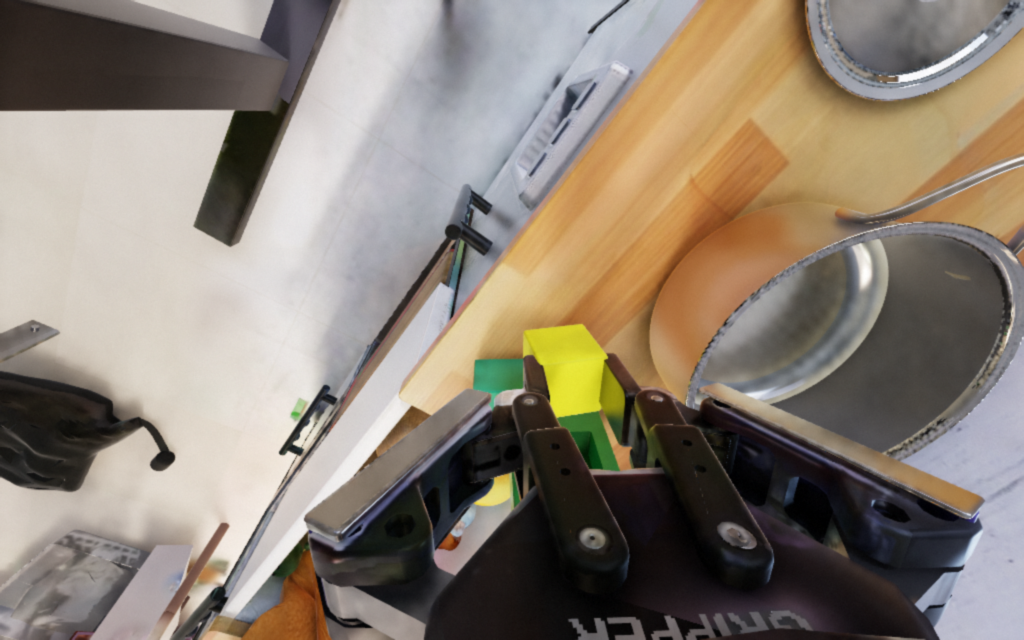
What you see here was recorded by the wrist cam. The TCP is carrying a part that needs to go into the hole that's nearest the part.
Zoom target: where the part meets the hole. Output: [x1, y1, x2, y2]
[400, 290, 660, 550]
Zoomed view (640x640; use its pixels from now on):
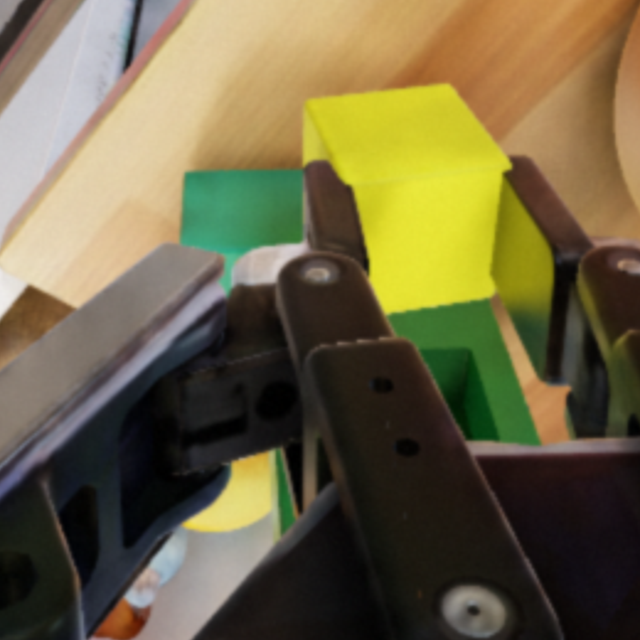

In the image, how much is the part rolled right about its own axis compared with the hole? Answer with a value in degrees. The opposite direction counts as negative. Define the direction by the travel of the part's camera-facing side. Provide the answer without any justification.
9

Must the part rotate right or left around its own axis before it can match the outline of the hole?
Left

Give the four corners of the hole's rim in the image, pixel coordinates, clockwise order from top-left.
[338, 350], [471, 347], [505, 457], [355, 461]

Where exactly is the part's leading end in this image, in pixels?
[393, 259]

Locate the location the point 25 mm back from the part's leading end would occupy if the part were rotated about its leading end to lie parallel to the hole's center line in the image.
[404, 148]

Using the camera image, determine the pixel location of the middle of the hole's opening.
[417, 400]

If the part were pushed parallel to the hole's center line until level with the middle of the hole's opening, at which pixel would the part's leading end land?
[378, 417]

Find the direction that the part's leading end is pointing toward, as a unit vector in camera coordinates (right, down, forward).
[0.00, 0.88, 0.47]

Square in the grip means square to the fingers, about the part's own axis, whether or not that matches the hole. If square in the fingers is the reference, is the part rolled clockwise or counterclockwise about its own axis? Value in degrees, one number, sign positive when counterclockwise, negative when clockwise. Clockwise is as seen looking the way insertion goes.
11

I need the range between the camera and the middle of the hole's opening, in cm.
22.1 cm

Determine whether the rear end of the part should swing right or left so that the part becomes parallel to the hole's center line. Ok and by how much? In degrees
Right, 1 degree

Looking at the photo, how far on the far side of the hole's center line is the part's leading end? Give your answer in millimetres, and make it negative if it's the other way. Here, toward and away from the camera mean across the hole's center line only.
-6

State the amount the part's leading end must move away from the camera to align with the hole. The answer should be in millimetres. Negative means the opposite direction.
6

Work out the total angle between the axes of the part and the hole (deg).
1 degree
